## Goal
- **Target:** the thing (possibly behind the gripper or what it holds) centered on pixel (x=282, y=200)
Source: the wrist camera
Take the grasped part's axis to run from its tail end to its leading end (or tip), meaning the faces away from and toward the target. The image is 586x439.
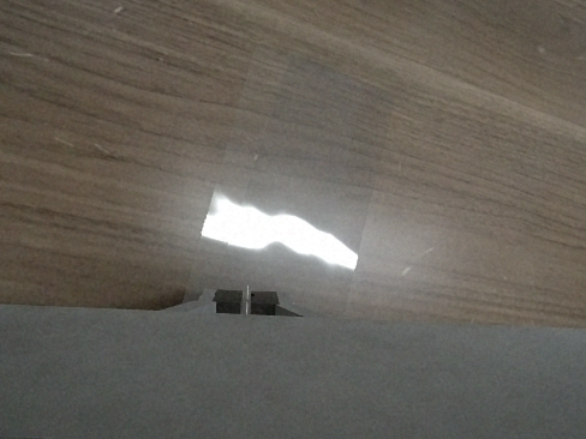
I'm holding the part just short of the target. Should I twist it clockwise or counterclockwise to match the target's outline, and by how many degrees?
Counterclockwise, 4 degrees.

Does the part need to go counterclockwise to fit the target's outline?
Yes

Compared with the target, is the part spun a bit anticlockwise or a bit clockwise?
clockwise

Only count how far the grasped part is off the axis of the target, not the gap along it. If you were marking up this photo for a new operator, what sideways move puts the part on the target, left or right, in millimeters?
Left, 12 mm

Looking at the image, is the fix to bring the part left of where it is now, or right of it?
The fix is to bring it left.

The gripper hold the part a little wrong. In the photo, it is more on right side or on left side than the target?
Right side

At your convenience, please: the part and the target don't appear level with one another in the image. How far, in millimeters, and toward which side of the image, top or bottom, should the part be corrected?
Toward the top, 2 mm

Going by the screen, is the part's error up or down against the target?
The error is down on the screen.
